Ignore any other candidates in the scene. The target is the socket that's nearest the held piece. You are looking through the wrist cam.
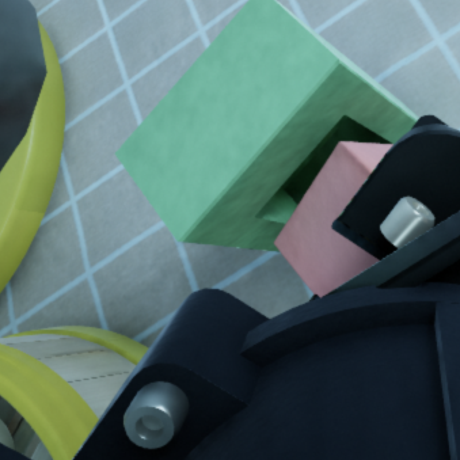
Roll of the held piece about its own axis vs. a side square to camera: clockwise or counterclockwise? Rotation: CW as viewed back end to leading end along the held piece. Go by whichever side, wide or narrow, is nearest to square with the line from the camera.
Counterclockwise
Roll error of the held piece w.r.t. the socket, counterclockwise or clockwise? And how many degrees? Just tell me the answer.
Counterclockwise, 15 deg
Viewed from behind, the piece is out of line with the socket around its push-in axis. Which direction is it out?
Counterclockwise
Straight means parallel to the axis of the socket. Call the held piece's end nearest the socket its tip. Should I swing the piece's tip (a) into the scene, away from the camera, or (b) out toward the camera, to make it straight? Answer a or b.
b
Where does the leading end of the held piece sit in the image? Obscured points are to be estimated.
(344, 190)
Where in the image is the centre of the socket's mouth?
(330, 177)
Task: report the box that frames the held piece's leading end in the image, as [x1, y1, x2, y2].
[271, 139, 409, 243]
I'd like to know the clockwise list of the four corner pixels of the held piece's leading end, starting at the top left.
(338, 139), (409, 143), (349, 230), (271, 243)
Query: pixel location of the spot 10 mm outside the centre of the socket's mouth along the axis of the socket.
(352, 201)
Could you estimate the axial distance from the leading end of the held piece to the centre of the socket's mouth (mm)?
7 mm
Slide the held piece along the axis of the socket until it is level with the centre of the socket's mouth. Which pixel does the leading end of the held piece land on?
(329, 174)
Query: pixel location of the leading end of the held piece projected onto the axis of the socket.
(345, 193)
